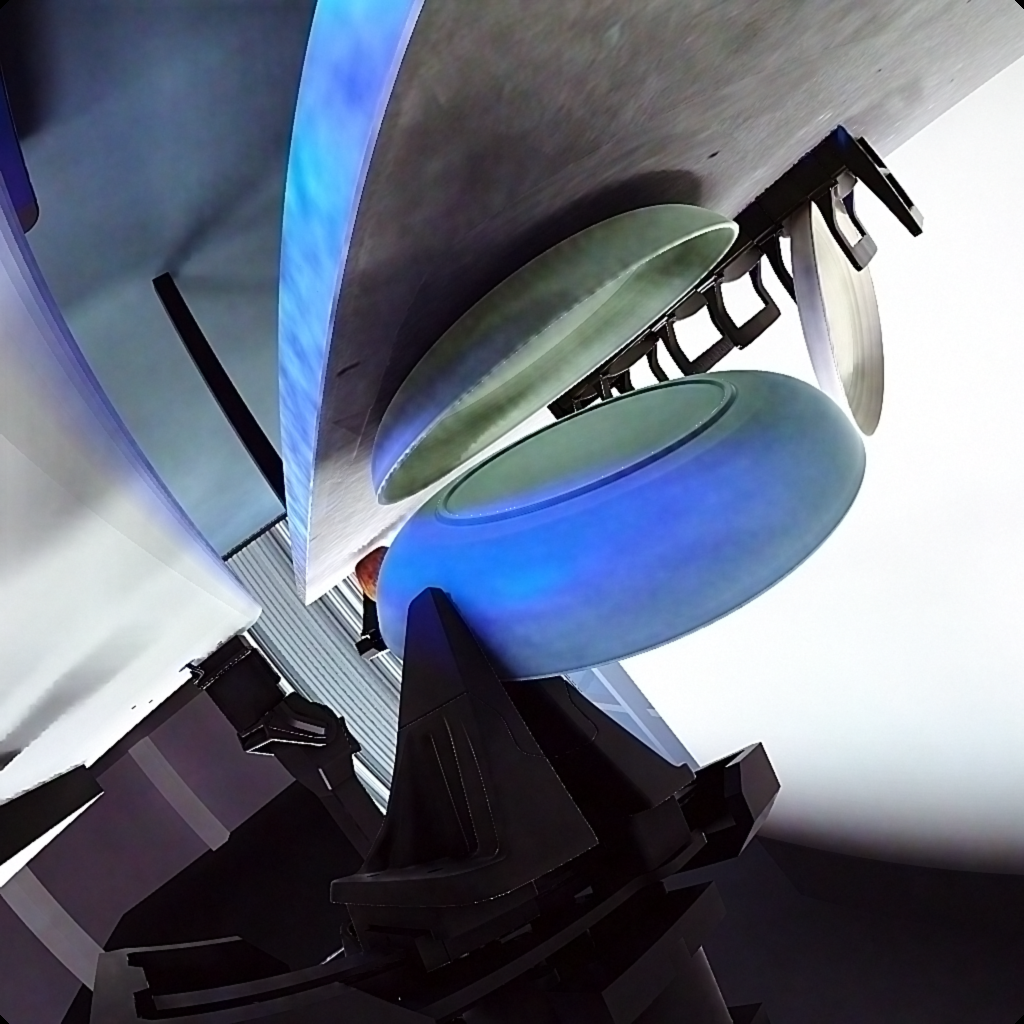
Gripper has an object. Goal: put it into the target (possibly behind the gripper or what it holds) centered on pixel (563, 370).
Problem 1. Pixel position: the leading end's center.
(579, 437)
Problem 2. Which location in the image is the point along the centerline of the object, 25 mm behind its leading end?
(604, 495)
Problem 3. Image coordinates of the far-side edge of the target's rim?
(571, 386)
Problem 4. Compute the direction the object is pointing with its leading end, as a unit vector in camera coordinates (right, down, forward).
[-0.42, -0.86, -0.28]
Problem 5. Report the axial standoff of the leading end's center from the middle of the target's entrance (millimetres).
28 mm
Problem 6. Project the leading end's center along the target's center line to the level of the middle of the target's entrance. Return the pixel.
(535, 380)
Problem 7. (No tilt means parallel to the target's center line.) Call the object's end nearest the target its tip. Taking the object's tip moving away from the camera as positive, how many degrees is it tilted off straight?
-11°
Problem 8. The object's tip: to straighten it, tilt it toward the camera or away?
Away, by 11°.
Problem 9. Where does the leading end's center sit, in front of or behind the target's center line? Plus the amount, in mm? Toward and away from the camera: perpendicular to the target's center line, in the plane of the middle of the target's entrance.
Unclear from this view: probably between 42 mm in front and 26 mm in front. I'd look again from closer, or from another side.
